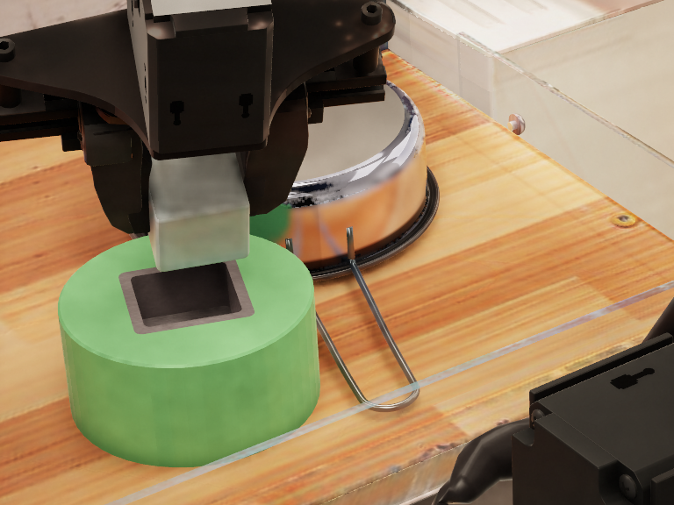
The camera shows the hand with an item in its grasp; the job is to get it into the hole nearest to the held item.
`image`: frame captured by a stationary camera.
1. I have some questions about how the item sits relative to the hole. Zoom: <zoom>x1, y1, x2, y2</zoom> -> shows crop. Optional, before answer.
<zoom>70, 40, 340, 310</zoom>
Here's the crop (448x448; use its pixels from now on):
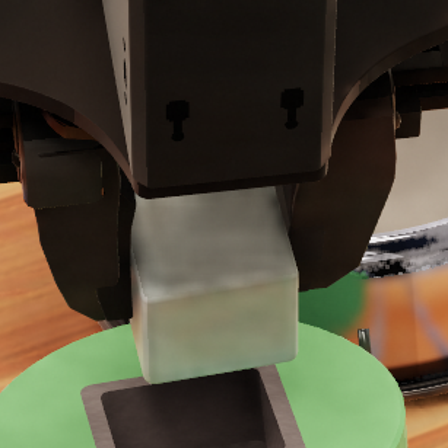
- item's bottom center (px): (207, 315)
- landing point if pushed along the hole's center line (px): (215, 404)
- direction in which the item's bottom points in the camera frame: [-0.04, 0.60, 0.80]
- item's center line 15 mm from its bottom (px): (206, 258)

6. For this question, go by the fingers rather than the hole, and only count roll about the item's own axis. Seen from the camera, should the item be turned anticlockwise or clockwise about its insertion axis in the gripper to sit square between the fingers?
Clockwise

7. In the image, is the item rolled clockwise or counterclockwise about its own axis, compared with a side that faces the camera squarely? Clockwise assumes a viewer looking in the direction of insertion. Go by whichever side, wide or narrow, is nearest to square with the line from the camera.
counterclockwise

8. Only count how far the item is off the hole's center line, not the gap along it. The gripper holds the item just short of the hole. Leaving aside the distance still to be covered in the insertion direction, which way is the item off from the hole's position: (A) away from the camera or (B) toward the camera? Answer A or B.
A

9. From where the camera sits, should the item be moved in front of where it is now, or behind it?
in front

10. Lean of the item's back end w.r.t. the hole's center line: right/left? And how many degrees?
3° right

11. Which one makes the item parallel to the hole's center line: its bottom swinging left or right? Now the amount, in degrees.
3° right
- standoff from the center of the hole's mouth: 16.9 mm
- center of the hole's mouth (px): (192, 420)

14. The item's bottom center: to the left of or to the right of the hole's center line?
right

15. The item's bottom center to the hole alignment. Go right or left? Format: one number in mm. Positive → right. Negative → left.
-4.1

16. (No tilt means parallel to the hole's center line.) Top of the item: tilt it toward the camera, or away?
Away

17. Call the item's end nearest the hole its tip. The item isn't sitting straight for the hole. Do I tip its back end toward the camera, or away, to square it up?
Away
